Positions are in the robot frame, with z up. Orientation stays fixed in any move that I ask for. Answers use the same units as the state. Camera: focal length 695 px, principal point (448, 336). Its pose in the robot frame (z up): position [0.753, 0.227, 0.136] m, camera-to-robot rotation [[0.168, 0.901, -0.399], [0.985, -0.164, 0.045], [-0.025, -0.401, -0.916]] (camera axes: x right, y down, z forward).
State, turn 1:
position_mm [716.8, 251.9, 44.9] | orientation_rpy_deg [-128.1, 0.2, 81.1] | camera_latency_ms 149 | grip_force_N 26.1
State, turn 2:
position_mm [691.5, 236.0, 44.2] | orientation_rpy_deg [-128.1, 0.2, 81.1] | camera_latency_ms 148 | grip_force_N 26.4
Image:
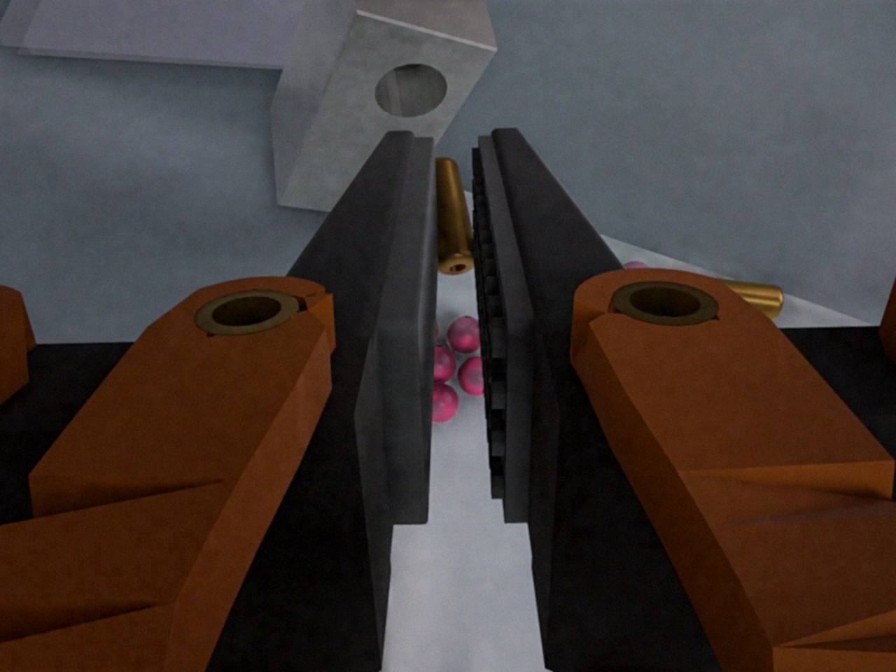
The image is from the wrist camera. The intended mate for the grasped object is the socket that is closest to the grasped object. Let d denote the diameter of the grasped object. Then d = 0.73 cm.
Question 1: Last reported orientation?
[-128.1, 0.2, 81.1]
